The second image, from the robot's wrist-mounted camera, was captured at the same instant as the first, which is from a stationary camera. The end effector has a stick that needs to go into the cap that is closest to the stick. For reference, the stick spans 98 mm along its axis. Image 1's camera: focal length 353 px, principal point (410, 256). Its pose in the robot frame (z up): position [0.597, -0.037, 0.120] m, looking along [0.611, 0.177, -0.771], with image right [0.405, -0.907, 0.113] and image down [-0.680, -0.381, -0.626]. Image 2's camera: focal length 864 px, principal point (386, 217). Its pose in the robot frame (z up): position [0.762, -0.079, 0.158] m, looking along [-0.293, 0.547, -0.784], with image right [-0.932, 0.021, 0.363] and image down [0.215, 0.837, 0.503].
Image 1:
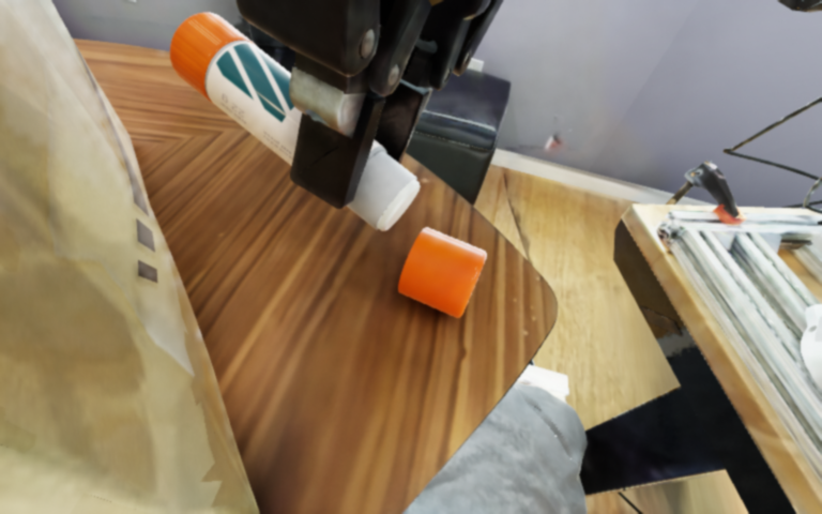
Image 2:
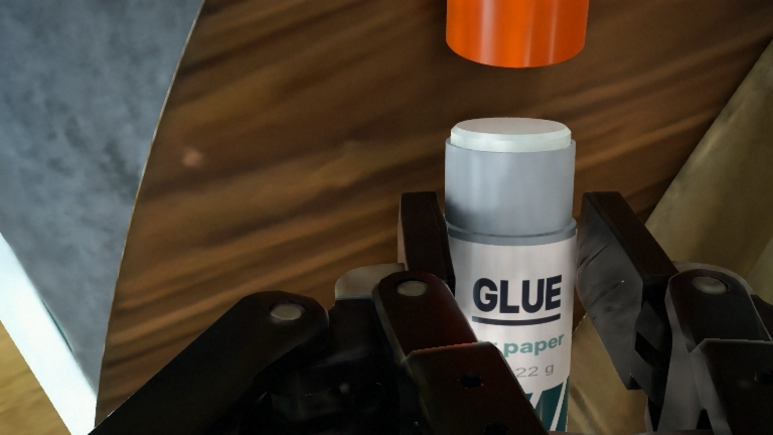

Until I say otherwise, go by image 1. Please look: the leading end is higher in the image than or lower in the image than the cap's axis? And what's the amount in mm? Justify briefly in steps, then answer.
Leading end at (403, 209), cap at (413, 260)
Gap along the axis ≈ 9.8 mm
Pushed straight in, it lands at (427, 218)
Its miss has a component of 43.4 px toward the top of the picture
Scale that way ≈ 2.66 px/mm
Offset = 43.4 / 2.66 = 16.3 mm
Final answer: higher, 16.3 mm

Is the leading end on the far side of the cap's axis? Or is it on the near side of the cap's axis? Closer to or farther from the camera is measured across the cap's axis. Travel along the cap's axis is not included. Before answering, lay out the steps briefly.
Image 1: leading end at (403, 209), cap at (413, 260)
Image 2: leading end at (510, 124), cap at (514, 40)
Let g be the gap along the axis, d the offset away from image 1's camera, and s the offset downward in image 1
s ≈ -16.4 mm
In image 1 it looks 10.8 mm out along the axis: 0.99 g - 0.17 d - 0.01 s = 10.8
In image 2 it looks 0.2 mm across the axis (right is positive): -0.95 d + 0.32 s = 0.2
Solving: g = 9.8 mm, d = -5.7 mm
Final answer: near side

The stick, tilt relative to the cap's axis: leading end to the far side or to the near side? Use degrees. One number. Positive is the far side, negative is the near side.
8

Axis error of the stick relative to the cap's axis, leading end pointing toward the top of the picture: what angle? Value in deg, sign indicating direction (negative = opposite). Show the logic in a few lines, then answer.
Leading end at (403, 209)
50 mm back along its center line: (299, 126)
If it were straight, that would be at (289, 164)
The difference has a component of 36.5 px toward the top of the picture
At about 2.61 px/mm, that's 36.5 / 2.61 = 14.0 mm
Its back end leans asin(14.0 / 50) = 16° that way, so its leading end points toward the bottom of the picture
Final answer: -16
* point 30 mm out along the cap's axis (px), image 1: (345, 231)
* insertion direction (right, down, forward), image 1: [0.91, 0.38, -0.18]
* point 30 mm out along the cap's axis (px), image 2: (506, 171)
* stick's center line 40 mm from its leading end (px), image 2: (505, 322)
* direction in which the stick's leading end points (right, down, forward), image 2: [-0.01, -0.97, -0.26]
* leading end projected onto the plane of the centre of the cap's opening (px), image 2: (513, 76)

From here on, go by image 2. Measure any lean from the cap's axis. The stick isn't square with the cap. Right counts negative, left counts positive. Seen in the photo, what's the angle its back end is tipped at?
-2°

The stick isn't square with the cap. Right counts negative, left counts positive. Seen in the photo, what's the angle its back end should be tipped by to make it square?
2°
